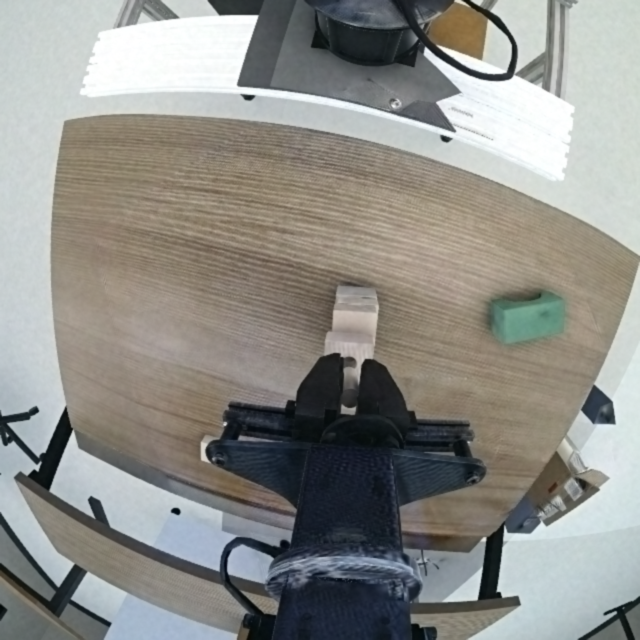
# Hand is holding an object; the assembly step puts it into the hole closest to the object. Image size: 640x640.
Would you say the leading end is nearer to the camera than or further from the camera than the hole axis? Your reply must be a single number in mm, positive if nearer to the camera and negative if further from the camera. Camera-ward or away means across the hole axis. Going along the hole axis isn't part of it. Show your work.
Leading end at [348, 374], hole at [349, 364]
Gap along the axis ≈ 13.1 mm
Pushed straight in, it lands at [349, 364]
Its miss has a component of 0.2 px further from the camera
Scale that way ≈ 1.43 px/mm
Offset = 0.2 / 1.43 = 0.1 mm
So: -0.1
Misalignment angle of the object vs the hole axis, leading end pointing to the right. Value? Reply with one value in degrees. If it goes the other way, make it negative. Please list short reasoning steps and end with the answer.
Leading end at [348, 374]
30 mm back along its center line: [349, 387]
If it were straight, that would be at [347, 402]
The difference has a component of 1.4 px to the right
At about 1.99 px/mm, that's 1.4 / 1.99 = 0.7 mm
Its back end leans asin(0.7 / 30) = 1° that way, so its leading end points to the left
So: -1
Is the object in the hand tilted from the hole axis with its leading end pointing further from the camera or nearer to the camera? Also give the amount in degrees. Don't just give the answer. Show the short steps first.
Leading end at [348, 374]
30 mm back along its center line: [349, 387]
If it were straight, that would be at [347, 402]
The difference has a component of 13.2 px nearer to the camera
At about 1.68 px/mm, that's 13.2 / 1.68 = 7.9 mm
Its back end leans asin(7.9 / 30) = 15° that way, so its leading end points further from the camera
So: Further, 15°
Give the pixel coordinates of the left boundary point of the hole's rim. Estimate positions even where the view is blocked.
[341, 363]
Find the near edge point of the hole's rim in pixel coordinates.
[349, 357]
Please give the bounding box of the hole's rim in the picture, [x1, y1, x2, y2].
[341, 357, 356, 370]
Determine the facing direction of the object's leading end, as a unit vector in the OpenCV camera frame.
[0.07, -0.07, 1.00]
